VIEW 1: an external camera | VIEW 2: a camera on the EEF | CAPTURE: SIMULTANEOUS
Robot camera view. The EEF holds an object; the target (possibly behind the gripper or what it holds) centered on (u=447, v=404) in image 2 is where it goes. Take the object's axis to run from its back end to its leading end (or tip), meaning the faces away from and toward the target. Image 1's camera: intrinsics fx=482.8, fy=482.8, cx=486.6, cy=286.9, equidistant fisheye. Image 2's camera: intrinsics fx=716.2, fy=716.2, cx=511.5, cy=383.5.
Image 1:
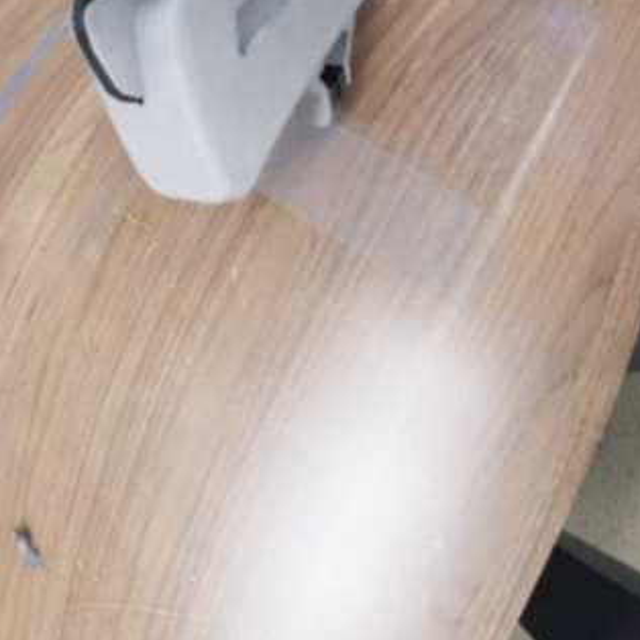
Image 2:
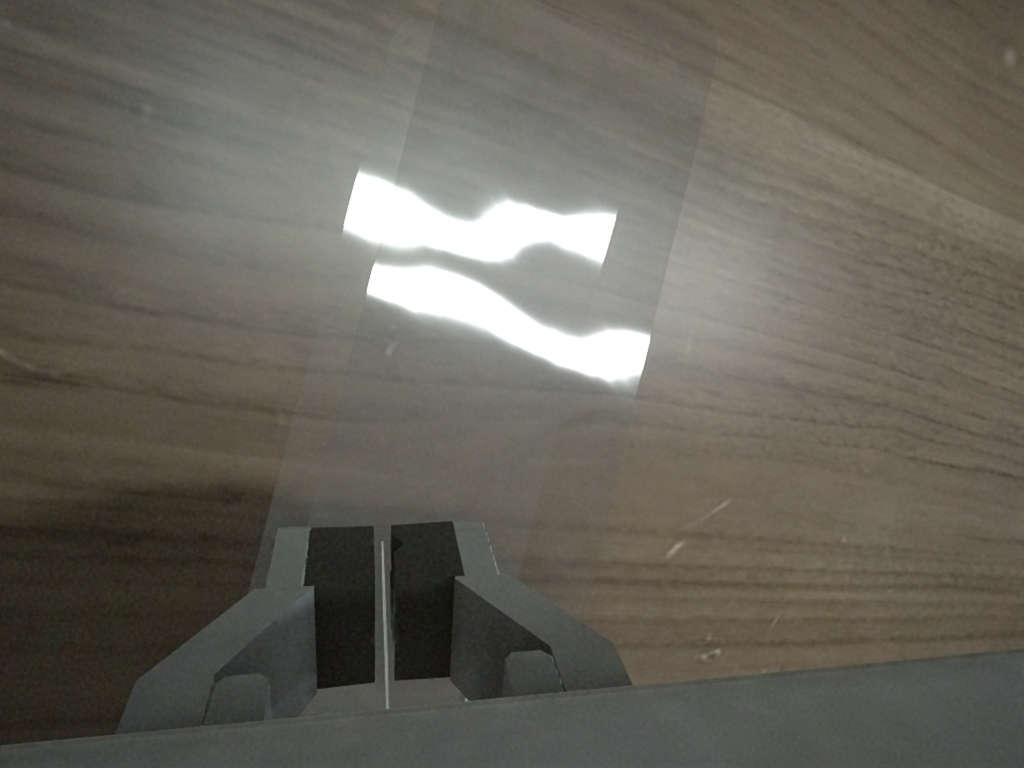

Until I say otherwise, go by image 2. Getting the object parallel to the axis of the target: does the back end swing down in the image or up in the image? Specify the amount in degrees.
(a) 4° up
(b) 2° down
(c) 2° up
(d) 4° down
d

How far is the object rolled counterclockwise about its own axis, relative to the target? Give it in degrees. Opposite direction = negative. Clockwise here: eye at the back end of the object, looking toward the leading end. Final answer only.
-1

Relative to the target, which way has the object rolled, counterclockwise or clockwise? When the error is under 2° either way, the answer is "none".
none

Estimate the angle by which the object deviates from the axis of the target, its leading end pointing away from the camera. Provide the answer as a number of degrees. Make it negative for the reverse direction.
1

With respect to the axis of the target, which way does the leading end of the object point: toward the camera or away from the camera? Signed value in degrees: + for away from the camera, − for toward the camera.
1

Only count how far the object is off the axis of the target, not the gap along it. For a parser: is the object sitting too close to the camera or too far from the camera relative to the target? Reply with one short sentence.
It is too far from the camera.

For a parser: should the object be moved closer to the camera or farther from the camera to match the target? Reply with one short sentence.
It should be moved closer to the camera.

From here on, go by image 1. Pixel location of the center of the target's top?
(343, 185)

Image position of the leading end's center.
(370, 189)

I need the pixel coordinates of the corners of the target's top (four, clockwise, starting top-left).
(271, 85), (486, 209), (433, 303), (205, 166)

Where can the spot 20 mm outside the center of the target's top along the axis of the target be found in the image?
(343, 169)

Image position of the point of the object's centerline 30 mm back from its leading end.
(379, 165)

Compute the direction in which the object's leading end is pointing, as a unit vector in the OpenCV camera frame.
[-0.35, 0.18, 0.92]

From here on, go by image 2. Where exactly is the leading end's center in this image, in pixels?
(515, 333)

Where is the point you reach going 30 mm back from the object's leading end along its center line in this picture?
(589, 330)

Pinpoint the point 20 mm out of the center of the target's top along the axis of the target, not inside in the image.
(478, 419)

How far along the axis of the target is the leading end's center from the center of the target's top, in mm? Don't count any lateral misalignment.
21.1 mm

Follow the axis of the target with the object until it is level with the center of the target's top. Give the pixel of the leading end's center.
(478, 327)

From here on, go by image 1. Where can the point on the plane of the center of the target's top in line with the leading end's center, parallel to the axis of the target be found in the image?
(368, 204)

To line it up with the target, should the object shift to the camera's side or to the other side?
the other side
